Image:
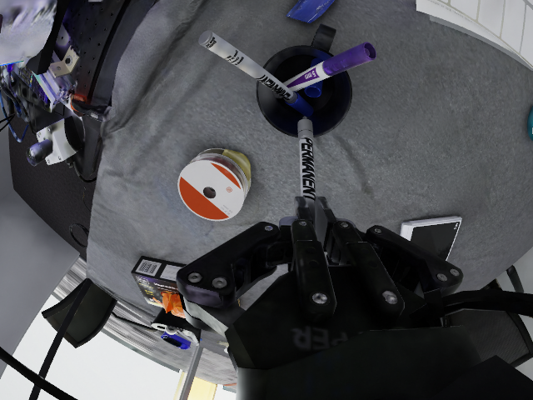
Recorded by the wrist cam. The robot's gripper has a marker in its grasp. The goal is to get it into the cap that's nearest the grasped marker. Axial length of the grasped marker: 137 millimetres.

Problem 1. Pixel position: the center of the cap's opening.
(312, 92)

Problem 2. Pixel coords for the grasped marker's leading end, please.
(304, 116)

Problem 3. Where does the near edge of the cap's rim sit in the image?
(313, 87)

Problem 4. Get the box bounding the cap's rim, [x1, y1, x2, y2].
[305, 87, 320, 96]

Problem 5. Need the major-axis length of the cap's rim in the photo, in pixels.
15

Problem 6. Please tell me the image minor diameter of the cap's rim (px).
9

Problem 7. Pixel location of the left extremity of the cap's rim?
(305, 90)

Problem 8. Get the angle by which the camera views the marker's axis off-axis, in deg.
51

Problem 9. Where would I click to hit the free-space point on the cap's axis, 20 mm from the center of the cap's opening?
(309, 107)

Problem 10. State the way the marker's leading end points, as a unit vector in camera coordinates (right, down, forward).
[0.04, -0.94, 0.34]

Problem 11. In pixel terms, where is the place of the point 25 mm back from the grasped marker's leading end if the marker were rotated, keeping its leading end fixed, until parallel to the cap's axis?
(299, 139)

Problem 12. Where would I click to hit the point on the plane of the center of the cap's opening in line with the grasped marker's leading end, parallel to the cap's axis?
(310, 88)

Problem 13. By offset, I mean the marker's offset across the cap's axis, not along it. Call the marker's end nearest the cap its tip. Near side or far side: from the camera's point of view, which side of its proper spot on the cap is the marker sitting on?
Near side

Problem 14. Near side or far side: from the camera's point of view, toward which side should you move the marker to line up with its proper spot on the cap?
Far side

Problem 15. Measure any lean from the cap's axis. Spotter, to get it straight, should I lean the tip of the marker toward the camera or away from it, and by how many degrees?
Toward the camera, 4°

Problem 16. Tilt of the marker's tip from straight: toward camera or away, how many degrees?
Away, 4°

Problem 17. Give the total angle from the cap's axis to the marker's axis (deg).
13
